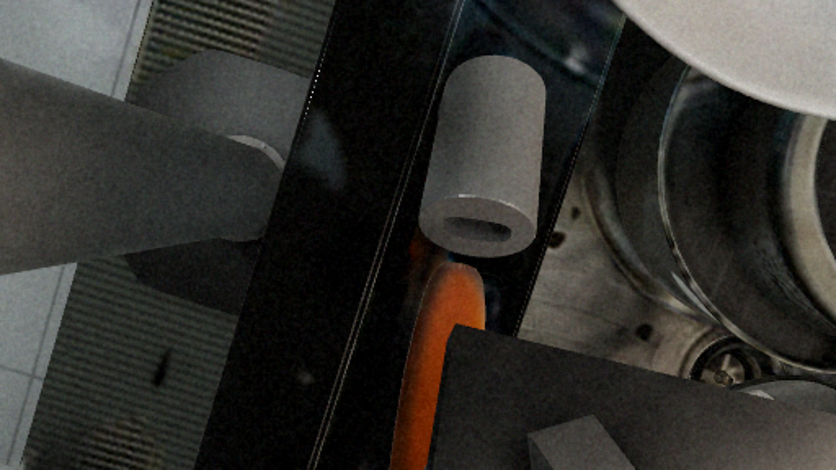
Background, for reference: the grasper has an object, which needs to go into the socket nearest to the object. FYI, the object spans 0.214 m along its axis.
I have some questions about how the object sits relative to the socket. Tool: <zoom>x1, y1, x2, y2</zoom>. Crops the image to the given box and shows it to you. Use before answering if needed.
<zoom>350, 130, 520, 300</zoom>
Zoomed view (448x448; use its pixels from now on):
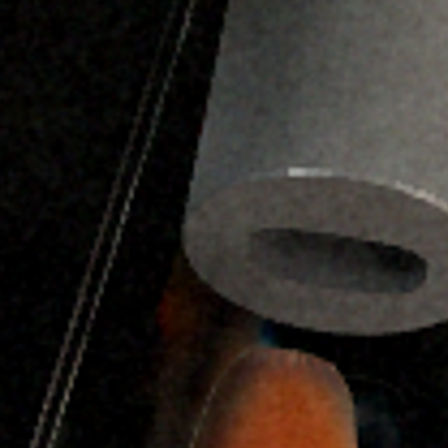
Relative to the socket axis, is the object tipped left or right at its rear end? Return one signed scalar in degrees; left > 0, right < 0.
-1
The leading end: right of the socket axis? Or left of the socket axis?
left
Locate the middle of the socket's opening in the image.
x=333, y=262
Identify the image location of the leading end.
x=288, y=359
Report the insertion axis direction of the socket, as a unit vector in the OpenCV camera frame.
[0.17, -0.86, 0.48]
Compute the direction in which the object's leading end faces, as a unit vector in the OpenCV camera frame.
[0.15, -0.89, 0.43]
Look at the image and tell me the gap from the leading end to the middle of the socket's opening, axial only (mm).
10.9 mm
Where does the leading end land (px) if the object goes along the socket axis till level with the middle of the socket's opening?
x=303, y=258
